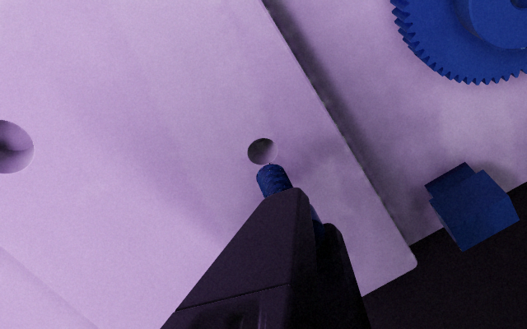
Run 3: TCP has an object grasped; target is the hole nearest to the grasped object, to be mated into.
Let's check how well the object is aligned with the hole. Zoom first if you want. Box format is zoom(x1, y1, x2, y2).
zoom(210, 110, 310, 210)
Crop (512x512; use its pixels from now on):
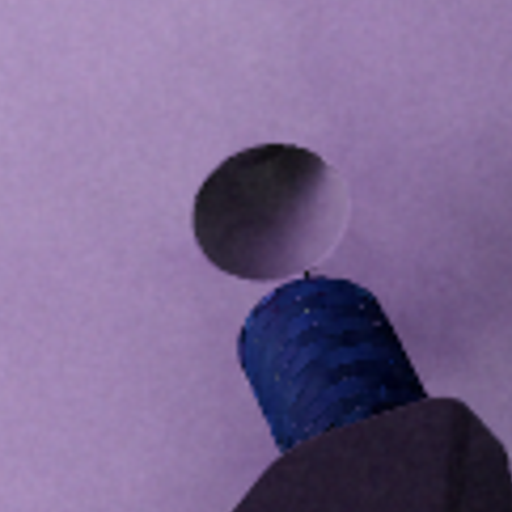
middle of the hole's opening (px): x=271, y=214
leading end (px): x=310, y=334
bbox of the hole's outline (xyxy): [194, 146, 346, 281]
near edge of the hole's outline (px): x=250, y=150
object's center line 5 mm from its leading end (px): x=334, y=385
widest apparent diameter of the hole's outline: 154 px
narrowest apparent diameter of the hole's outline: 132 px
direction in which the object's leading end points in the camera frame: [-0.25, -0.52, 0.82]
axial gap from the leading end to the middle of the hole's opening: 13.3 mm
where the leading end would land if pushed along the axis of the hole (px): x=272, y=215
